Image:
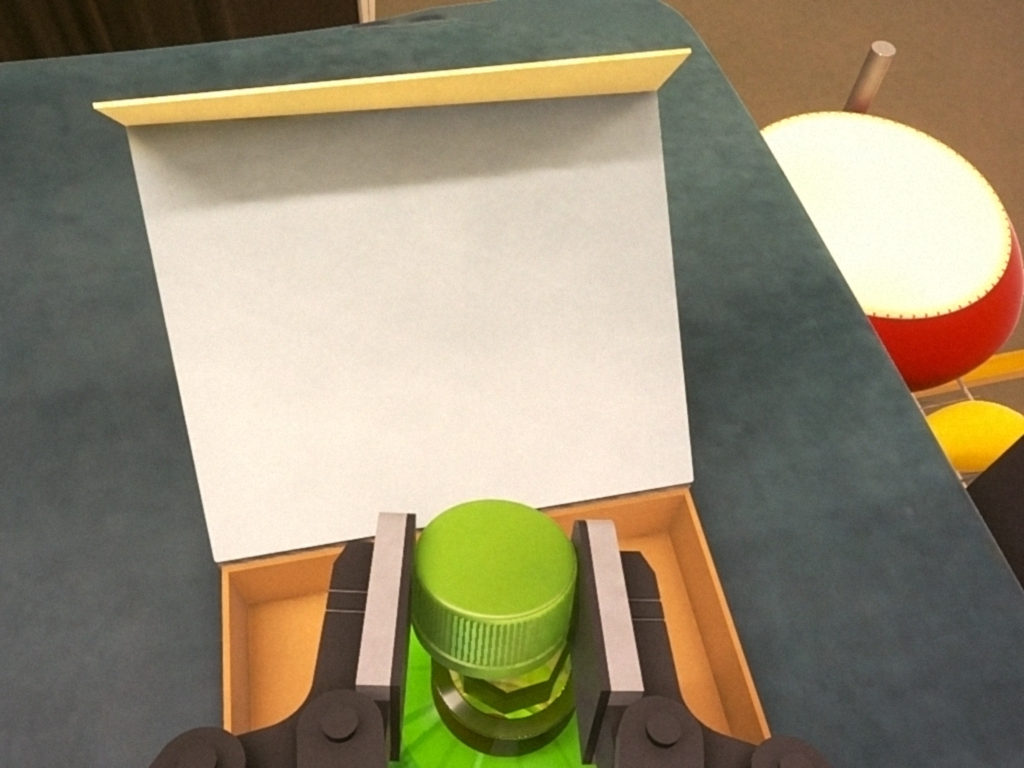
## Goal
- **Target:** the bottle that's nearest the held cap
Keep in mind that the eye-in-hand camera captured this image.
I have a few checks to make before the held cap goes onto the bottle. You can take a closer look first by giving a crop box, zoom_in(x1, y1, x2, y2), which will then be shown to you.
zoom_in(340, 478, 630, 768)
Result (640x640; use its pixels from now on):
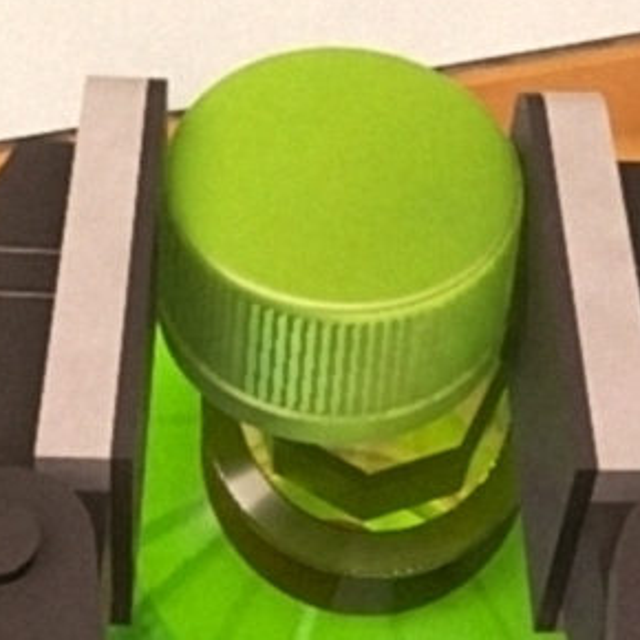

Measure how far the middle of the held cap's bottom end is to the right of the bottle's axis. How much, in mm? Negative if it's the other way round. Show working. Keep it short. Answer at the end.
Bottom at [332, 293], bottle at [381, 350]
Gap along the axis ≈ 13.3 mm
Pushed straight on, it lands at [328, 341]
Its miss has a component of 53.7 px to the left
Scale that way ≈ 10.94 px/mm
Offset = 53.7 / 10.94 = 4.9 mm
Answer: -4.9

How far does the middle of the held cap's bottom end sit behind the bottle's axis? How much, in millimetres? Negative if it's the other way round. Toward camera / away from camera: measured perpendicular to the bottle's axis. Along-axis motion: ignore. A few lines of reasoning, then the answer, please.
Bottom at [332, 293], bottle at [381, 350]
Gap along the axis ≈ 13.3 mm
Pushed straight on, it lands at [328, 341]
Its miss has a component of 2.5 px away from the viewer
Scale that way ≈ 10.86 px/mm
Offset = 2.5 / 10.86 = 0.2 mm
Answer: 0.2

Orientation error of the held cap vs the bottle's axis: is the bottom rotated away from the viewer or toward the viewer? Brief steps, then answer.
If it were straight, the held cap would be seen about 19° from end-on
It's seen about 39° from end-on
Its top leans 39 - 19 = 20° away from the viewer, so its bottom points toward the viewer
Answer: toward

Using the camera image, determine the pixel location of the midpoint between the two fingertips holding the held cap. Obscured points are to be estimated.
[338, 212]

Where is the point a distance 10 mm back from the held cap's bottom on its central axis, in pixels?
[339, 215]

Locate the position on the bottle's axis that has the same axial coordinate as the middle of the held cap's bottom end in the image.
[388, 303]

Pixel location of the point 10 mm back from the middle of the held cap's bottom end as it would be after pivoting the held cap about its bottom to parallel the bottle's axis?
[335, 253]
